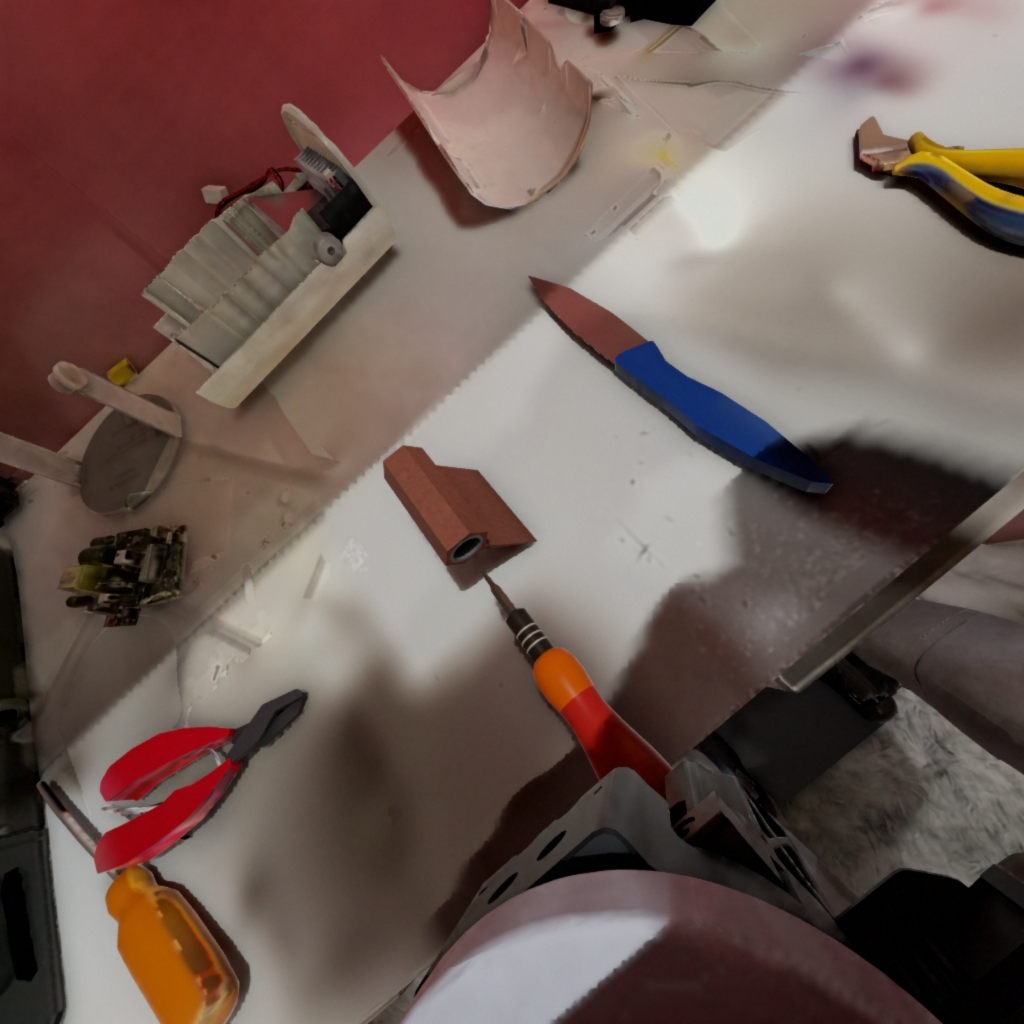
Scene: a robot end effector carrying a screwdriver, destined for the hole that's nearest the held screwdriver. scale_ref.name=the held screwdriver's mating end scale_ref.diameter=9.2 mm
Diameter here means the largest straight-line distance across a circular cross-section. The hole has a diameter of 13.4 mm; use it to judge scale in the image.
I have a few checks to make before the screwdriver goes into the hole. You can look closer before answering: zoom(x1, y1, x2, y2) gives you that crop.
zoom(410, 510, 540, 640)
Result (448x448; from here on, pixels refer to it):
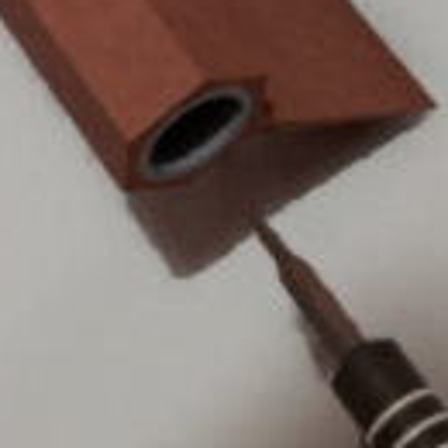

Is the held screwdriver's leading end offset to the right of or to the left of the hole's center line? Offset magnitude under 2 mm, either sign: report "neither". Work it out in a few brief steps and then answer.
Leading end at [253, 216], hole at [196, 134]
Gap along the axis ≈ 12.9 mm
Pushed straight in, it lands at [194, 137]
Its miss has a component of 2.9 px left
Scale that way ≈ 8.31 px/mm
Offset = 2.9 / 8.31 = 0.3 mm
So: neither

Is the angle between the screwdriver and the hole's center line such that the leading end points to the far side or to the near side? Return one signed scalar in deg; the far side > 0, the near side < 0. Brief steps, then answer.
If it were straight, the screwdriver would be seen about 68° from end-on
It's seen about 63° from end-on
Its rear end leans 68 - 63 = 5° to the near side, so its leading end points to the far side
So: 5

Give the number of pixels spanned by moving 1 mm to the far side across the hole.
3.6
